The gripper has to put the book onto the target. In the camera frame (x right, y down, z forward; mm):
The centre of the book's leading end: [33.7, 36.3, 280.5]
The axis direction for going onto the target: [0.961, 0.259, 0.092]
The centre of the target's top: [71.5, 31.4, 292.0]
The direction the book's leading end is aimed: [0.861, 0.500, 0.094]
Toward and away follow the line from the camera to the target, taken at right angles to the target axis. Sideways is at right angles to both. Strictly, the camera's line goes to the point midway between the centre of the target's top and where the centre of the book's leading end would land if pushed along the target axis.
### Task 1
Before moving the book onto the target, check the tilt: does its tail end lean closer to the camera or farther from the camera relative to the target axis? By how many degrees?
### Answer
Closer, 1°

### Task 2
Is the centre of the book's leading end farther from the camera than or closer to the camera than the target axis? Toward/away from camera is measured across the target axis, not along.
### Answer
Closer

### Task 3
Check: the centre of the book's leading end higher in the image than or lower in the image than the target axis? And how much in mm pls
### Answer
Lower, 15.1 mm

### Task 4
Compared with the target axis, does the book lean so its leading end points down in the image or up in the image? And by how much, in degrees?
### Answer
Down, 15°
